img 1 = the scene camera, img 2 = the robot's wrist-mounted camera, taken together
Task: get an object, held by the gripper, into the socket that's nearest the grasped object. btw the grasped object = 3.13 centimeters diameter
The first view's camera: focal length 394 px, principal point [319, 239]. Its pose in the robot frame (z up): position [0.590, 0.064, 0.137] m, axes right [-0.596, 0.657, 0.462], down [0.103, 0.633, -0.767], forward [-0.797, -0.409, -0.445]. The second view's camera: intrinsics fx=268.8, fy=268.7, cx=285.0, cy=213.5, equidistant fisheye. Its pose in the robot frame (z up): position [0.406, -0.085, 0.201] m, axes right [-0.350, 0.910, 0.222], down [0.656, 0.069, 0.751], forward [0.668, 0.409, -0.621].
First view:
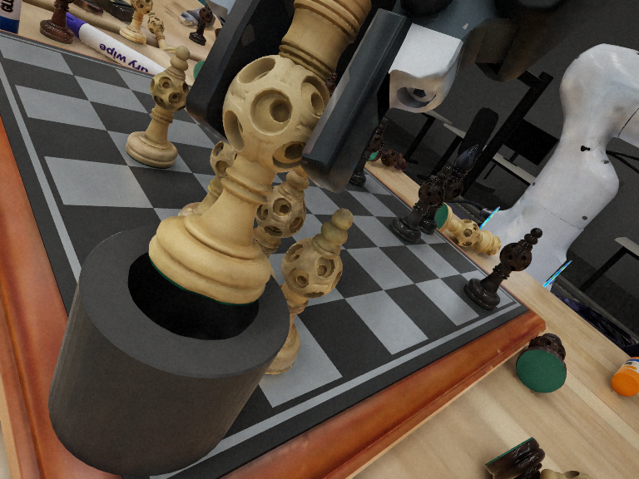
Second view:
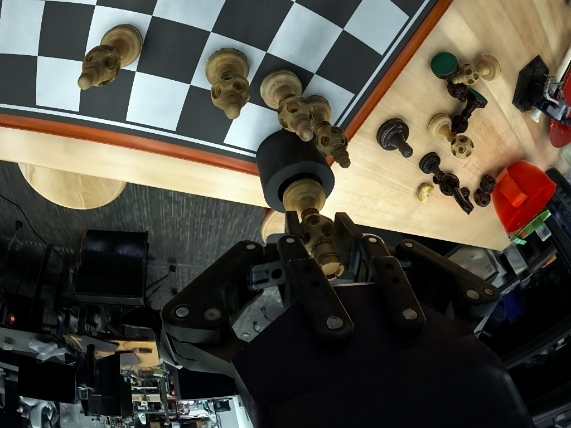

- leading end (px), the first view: [206, 272]
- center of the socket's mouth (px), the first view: [198, 288]
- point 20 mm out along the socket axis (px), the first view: [224, 230]
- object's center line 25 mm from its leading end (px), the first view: [246, 188]
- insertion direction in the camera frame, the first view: [-0.46, 0.77, 0.44]
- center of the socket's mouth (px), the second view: [300, 190]
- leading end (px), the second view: [303, 195]
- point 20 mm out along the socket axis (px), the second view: [307, 209]
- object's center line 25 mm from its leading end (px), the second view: [310, 216]
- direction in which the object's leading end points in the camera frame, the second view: [-0.15, -0.59, 0.79]
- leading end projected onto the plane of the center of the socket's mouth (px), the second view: [301, 190]
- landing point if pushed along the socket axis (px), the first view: [199, 289]

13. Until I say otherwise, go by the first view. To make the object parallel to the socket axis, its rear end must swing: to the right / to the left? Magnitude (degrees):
1° left

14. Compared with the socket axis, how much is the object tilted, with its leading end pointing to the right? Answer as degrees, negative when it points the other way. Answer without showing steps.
-1

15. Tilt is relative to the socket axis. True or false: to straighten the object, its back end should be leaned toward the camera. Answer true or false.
true

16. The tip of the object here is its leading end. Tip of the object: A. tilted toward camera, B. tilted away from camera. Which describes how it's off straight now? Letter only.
A

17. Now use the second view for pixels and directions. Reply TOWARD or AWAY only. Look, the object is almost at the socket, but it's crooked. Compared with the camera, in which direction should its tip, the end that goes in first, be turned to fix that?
TOWARD

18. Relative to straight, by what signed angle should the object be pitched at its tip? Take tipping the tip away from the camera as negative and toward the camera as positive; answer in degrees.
+14°
